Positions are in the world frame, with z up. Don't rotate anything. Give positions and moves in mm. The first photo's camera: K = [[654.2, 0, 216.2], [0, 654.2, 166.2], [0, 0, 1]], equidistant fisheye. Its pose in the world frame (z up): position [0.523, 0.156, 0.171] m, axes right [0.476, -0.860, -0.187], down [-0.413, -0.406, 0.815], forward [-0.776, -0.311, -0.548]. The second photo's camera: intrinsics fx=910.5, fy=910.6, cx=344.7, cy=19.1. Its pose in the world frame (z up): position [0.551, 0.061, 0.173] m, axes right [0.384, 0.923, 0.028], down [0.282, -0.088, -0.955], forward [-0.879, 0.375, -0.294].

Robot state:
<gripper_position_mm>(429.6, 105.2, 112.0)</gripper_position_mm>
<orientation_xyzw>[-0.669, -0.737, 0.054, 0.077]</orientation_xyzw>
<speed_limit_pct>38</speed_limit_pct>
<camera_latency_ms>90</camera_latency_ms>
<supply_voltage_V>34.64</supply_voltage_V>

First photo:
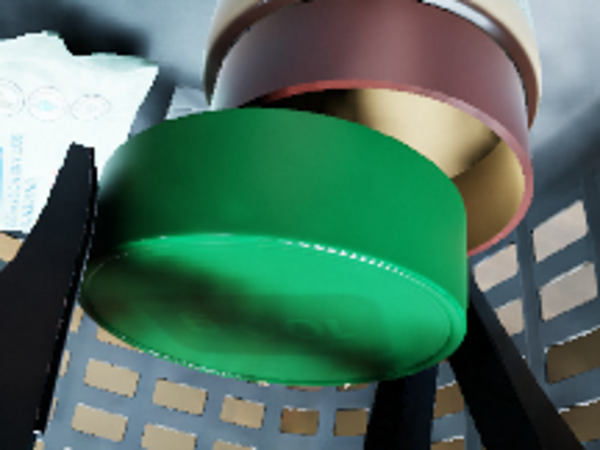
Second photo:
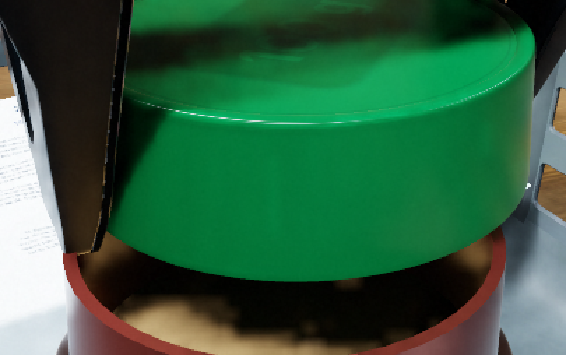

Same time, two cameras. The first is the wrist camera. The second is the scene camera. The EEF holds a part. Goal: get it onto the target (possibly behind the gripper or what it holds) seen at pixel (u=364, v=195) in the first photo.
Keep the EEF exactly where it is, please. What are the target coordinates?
(429.6, 105.2, 112.0)

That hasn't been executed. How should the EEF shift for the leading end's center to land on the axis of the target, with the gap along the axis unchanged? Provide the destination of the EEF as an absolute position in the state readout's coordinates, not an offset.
(444.0, 97.5, 112.0)
